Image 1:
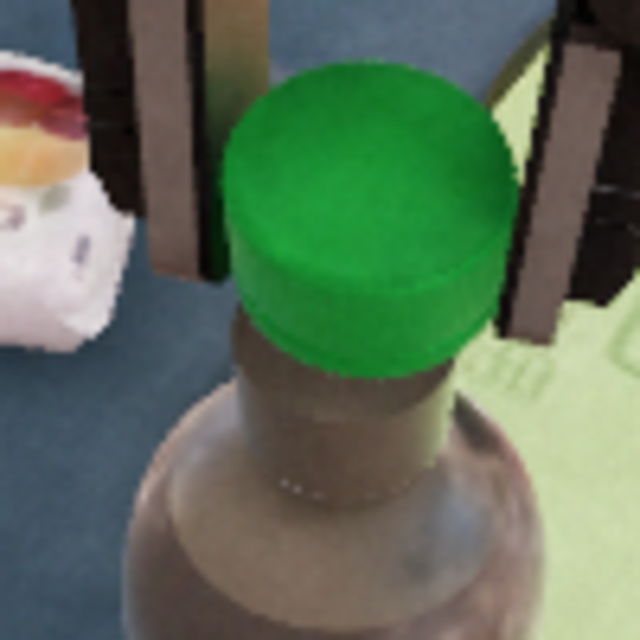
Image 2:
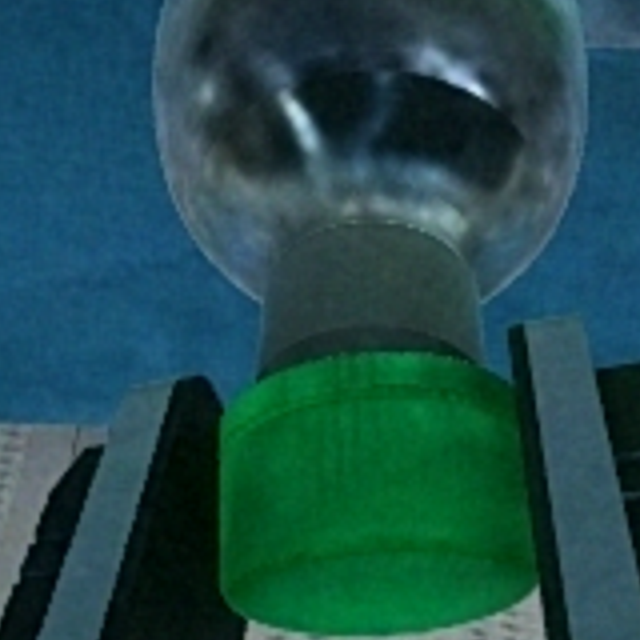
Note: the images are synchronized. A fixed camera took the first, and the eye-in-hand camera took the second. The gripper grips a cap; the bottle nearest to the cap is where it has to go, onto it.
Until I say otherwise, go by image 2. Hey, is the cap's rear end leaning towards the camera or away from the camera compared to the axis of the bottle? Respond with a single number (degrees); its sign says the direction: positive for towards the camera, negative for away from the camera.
-10
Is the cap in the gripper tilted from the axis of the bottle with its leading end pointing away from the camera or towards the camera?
Towards
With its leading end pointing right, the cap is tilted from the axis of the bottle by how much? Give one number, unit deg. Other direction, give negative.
-3
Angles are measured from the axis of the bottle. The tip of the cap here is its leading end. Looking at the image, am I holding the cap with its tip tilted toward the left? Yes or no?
Yes
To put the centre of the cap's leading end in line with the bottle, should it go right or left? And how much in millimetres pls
0.3 mm left
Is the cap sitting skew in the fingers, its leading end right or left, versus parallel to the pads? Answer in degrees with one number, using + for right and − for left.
0
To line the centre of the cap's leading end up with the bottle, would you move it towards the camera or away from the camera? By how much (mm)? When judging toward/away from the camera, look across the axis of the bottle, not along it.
5.4 mm away
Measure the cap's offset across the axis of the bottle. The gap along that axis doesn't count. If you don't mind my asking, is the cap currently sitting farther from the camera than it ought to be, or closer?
closer
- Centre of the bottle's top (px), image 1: (347, 332)
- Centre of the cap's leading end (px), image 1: (373, 261)
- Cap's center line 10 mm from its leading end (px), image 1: (373, 209)
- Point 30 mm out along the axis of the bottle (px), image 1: (352, 128)
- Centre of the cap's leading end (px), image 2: (374, 425)
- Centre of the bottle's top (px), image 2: (371, 404)
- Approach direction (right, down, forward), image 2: [-0.02, -0.76, 0.64]
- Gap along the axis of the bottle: 6.9 mm
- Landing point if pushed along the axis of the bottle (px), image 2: (374, 372)
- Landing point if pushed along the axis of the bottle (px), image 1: (371, 302)
